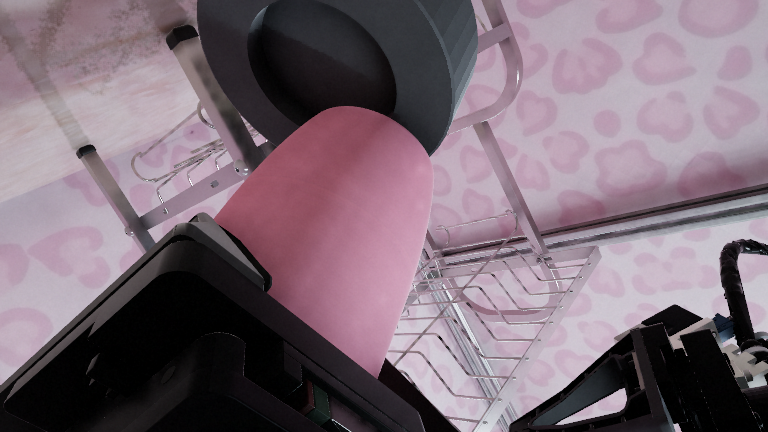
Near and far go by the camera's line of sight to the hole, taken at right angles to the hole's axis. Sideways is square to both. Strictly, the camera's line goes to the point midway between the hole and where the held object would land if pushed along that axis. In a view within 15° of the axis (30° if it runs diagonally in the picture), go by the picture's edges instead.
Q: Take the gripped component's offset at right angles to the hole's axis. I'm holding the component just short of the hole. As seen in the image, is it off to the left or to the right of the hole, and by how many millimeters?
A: To the right, 35 mm
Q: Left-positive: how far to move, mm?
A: 35 mm
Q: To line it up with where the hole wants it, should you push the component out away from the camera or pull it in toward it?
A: Pull in
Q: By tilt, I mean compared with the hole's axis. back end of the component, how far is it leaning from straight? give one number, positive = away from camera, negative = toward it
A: +4.4°
